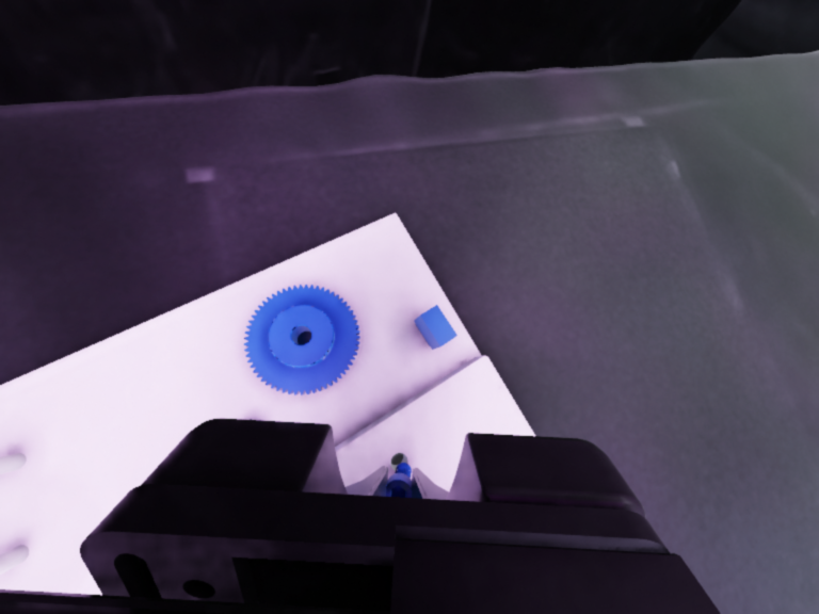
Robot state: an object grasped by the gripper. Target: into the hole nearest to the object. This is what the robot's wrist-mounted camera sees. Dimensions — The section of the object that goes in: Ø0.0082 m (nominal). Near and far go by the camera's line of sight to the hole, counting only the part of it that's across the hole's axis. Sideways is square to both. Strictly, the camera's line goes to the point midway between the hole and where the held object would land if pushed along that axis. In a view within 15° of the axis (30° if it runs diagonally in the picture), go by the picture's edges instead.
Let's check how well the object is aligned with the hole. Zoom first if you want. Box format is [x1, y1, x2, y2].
[360, 420, 470, 530]
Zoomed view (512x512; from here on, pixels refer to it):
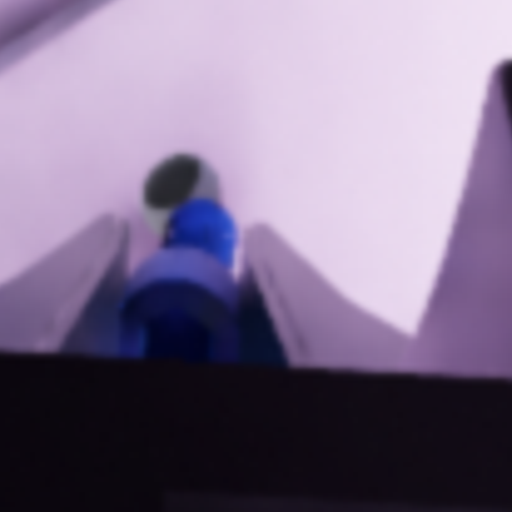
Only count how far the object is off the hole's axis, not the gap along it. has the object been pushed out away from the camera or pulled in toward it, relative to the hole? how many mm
pushed out away from the camera, 3.8 mm
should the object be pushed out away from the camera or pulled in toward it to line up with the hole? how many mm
pulled in toward the camera, 3.8 mm
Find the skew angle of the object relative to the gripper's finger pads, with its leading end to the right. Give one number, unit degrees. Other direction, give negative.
5
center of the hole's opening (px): [181, 197]
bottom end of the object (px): [201, 235]
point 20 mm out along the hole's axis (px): [213, 248]
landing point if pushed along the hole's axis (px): [197, 228]
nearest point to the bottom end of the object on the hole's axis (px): [185, 204]
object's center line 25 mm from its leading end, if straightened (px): [246, 310]
